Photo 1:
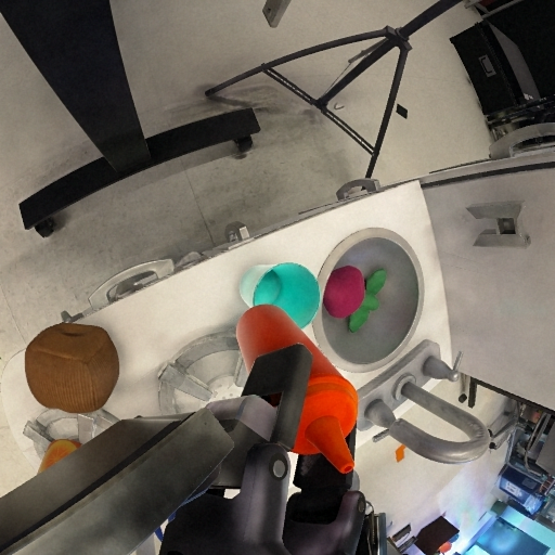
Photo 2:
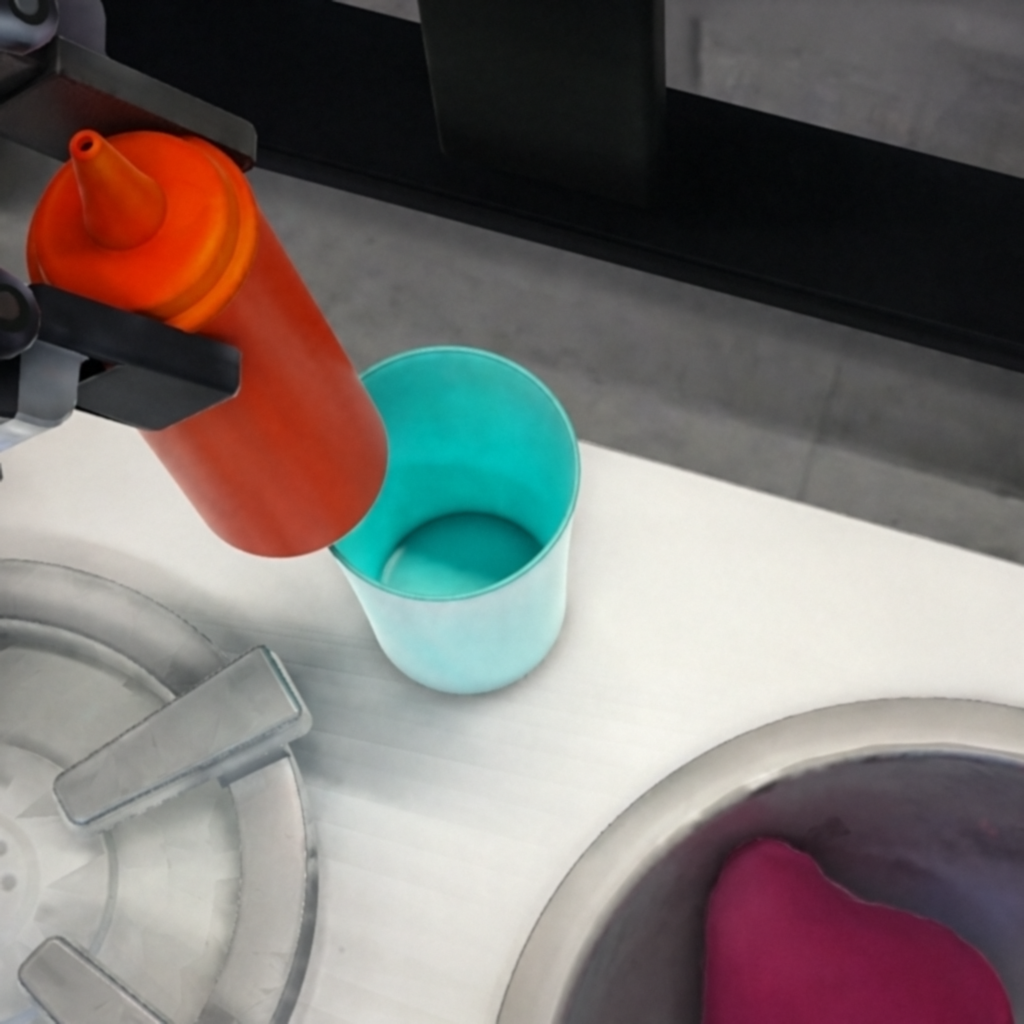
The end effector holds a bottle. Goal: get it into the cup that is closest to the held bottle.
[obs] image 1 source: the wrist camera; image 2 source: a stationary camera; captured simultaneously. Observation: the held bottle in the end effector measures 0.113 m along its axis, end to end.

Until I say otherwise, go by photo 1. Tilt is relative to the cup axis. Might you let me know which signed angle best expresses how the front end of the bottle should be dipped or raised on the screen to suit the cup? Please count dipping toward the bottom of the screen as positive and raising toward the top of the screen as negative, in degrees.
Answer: +4°

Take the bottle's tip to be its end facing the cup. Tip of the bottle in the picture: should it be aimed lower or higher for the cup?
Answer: lower

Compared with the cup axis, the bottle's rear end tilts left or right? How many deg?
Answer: 5° left

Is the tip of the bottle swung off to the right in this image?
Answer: Yes.

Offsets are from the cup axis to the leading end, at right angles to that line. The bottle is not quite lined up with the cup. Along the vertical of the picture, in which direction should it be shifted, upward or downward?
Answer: Upward

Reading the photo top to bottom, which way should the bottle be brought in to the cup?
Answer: Toward the top
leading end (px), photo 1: [264, 330]
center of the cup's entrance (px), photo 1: [288, 299]
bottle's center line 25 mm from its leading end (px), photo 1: [273, 346]
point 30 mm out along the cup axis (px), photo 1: [308, 308]
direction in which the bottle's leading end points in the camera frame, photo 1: [-0.25, -0.17, 0.95]
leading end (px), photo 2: [289, 464]
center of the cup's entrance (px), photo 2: [442, 470]
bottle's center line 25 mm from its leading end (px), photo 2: [252, 406]
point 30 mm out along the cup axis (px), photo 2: [428, 400]
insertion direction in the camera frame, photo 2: [0.05, 0.37, 0.93]
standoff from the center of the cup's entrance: 0.69 cm
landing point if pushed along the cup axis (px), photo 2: [294, 479]
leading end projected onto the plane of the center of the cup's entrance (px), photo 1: [261, 327]

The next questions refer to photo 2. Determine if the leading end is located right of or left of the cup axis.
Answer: left

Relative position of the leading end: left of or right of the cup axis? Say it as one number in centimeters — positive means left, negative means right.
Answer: 2.53
